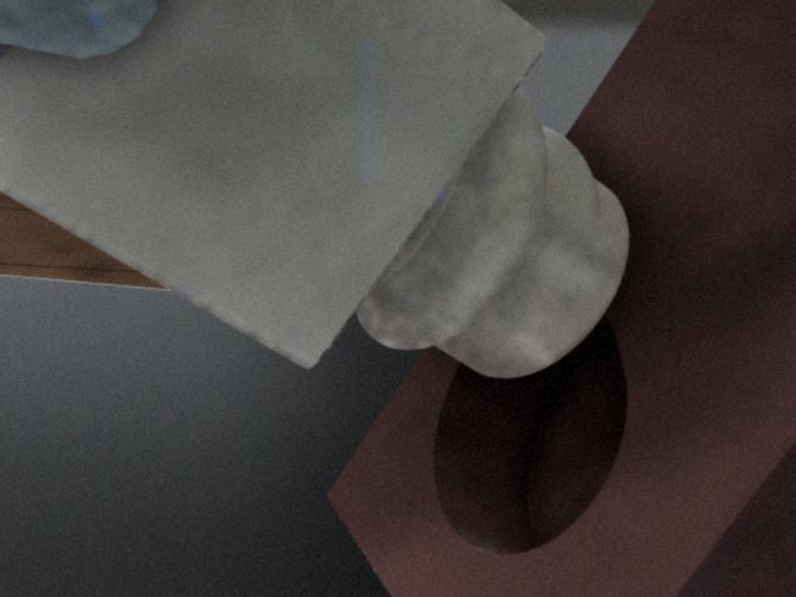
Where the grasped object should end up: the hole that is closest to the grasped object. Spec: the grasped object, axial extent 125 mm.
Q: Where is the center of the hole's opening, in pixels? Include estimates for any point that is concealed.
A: [529, 417]
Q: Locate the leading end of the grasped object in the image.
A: [540, 280]
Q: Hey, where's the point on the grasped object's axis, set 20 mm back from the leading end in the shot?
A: [389, 178]
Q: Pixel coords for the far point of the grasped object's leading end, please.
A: [477, 256]
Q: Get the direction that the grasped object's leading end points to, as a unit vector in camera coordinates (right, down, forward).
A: [0.77, 0.42, 0.48]
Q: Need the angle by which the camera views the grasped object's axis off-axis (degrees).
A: 51 degrees
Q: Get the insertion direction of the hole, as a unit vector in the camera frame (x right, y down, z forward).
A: [0.84, 0.31, 0.45]
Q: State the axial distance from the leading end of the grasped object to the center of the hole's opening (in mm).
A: 4.0 mm
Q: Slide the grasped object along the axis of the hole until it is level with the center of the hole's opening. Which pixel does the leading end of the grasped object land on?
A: [571, 294]
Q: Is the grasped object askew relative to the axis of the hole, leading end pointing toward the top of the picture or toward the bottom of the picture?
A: Down
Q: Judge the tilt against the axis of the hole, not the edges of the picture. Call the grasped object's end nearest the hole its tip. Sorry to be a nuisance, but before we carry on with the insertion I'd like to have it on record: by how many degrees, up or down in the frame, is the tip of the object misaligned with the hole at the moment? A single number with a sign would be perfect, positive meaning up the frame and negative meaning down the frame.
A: -7°
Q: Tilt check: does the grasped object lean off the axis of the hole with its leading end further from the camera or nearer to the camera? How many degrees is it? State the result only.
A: Further, 1 degree
